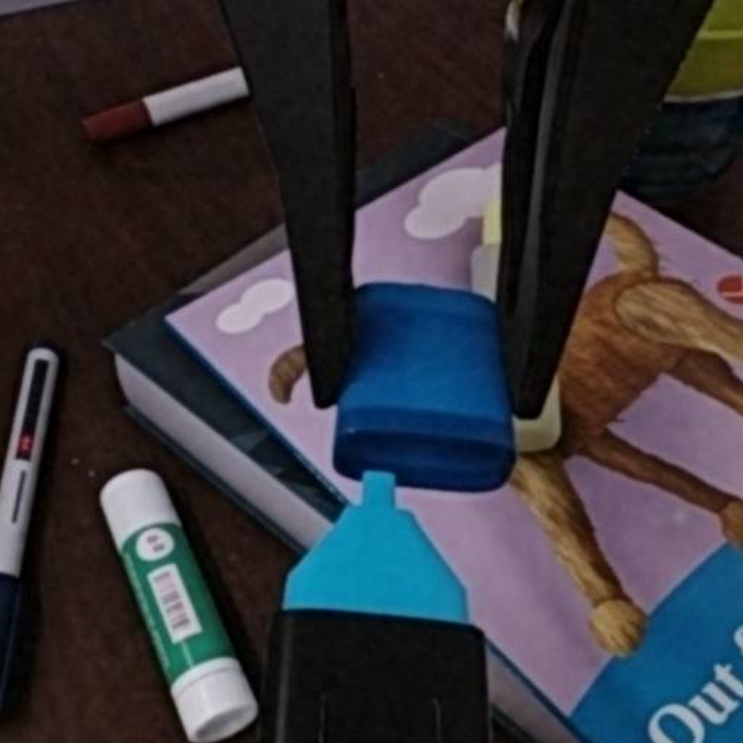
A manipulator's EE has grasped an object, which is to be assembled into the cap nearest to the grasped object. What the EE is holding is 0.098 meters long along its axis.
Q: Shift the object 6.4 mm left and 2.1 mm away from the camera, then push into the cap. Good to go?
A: No. That move goes the wrong way. Shift the object 6.4 mm right and 2.1 mm away from the camera. Then push it straight in.
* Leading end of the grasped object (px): [379, 471]
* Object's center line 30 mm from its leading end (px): [374, 671]
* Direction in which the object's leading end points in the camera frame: [0.04, -0.82, 0.58]
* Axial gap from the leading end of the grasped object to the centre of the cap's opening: 3.1 mm
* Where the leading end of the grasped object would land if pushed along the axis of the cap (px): [379, 454]
